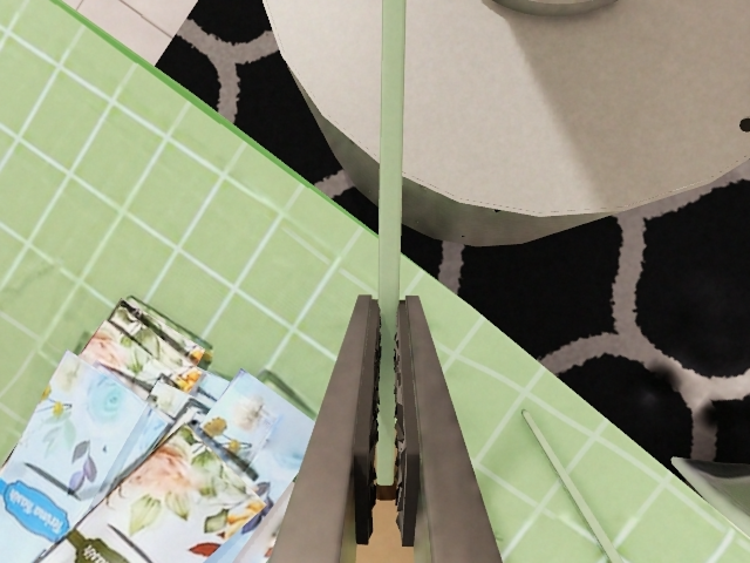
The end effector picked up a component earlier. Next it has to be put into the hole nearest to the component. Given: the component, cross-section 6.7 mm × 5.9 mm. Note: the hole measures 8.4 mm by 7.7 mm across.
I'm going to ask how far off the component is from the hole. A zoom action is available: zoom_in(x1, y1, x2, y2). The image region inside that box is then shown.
zoom_in(320, 420, 440, 540)
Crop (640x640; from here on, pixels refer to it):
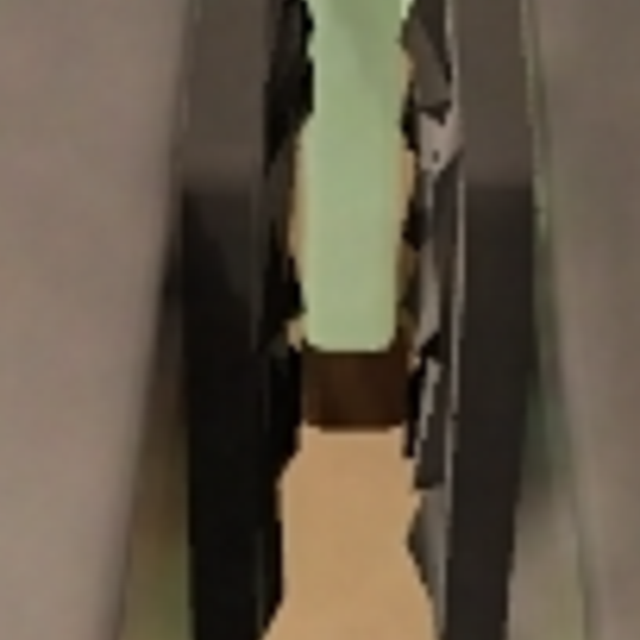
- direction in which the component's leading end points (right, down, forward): [0.00, 0.89, 0.45]
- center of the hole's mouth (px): (354, 375)
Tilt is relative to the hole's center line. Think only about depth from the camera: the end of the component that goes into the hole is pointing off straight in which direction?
Toward the camera
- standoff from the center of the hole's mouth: 3 mm
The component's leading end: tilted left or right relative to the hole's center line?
left
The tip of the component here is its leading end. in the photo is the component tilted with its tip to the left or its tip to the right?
left
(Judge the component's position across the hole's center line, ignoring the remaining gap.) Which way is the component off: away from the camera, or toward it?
away
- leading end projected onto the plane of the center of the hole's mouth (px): (351, 338)
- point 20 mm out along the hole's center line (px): (331, 208)
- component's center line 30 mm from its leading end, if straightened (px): (312, 52)
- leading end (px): (349, 317)
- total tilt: 5.7°
